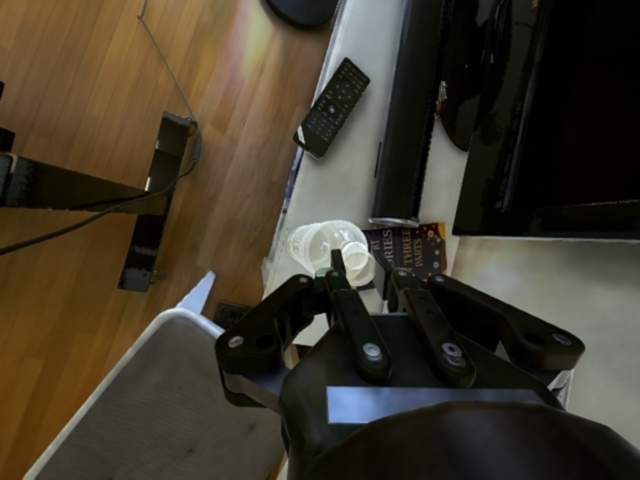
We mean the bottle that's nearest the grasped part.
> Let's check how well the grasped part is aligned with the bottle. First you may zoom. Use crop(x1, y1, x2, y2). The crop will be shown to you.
crop(290, 220, 390, 320)
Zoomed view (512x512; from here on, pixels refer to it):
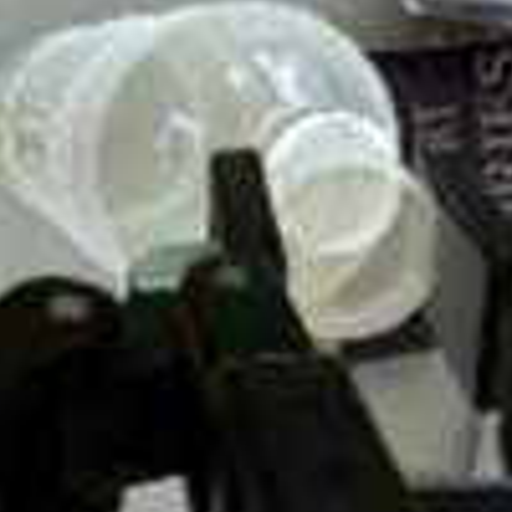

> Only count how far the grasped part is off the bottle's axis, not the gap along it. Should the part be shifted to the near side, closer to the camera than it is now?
No

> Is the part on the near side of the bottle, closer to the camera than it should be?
Yes

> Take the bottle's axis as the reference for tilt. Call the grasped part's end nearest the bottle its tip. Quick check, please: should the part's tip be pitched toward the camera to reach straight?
Yes
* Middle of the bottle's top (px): (342, 184)
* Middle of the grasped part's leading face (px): (334, 228)
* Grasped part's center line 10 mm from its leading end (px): (347, 249)
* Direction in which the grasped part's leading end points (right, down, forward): [-0.02, -0.18, 0.98]
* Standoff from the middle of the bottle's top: 7.9 mm
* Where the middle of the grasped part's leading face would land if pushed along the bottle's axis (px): (312, 221)
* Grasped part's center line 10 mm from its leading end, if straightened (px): (365, 238)
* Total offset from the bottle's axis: 7.7 mm
